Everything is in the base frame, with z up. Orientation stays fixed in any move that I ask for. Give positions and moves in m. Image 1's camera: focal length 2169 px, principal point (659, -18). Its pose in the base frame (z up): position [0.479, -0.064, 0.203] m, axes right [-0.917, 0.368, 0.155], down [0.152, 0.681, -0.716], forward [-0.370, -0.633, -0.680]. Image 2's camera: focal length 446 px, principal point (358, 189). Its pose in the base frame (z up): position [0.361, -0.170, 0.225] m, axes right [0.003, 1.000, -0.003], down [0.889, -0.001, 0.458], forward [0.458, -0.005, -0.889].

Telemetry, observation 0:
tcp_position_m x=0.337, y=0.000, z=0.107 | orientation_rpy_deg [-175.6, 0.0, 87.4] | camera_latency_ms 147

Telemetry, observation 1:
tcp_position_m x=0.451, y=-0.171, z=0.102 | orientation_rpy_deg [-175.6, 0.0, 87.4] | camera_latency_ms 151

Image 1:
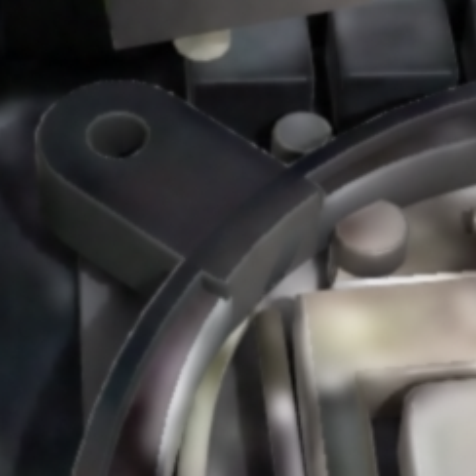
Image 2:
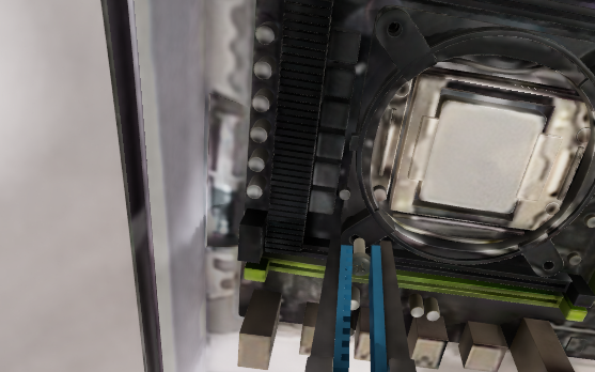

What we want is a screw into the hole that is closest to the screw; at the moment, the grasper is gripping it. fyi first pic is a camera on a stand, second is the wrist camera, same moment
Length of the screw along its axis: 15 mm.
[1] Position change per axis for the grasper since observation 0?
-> x=0.114, y=-0.171, z=-0.005
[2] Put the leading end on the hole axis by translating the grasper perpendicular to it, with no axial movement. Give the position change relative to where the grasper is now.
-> x=0.006, y=-0.002, z=0.000
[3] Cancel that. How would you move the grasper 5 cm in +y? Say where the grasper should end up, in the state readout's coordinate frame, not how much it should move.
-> x=0.451, y=-0.121, z=0.102
